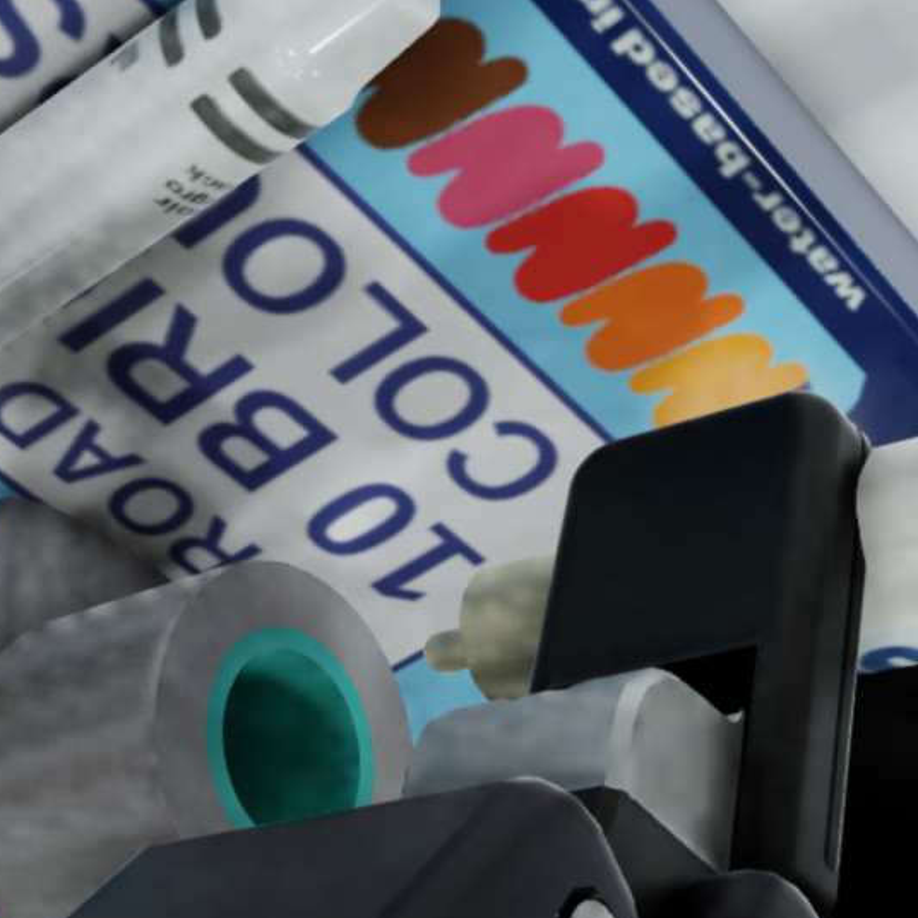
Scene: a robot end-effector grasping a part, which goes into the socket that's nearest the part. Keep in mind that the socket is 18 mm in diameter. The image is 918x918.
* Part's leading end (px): x=428, y=655
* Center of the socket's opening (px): x=293, y=747
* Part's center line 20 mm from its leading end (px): x=634, y=611
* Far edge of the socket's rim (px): x=356, y=730
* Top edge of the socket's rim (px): x=271, y=649
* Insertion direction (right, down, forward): [-0.79, 0.29, 0.54]
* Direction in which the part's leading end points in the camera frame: [-0.79, 0.26, 0.55]
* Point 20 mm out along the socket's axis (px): x=468, y=704
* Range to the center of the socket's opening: 19.4 cm
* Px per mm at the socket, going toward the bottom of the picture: 11.3
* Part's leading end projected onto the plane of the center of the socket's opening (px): x=212, y=712

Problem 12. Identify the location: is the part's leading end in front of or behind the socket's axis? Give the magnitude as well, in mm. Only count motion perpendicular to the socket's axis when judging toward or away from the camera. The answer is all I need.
9 mm in front

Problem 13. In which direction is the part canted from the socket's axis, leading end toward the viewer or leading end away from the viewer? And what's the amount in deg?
1° away

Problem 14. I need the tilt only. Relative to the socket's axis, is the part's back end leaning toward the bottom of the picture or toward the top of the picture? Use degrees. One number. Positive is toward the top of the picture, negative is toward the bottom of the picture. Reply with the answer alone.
-2

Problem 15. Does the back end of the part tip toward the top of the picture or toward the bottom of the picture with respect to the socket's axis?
Down
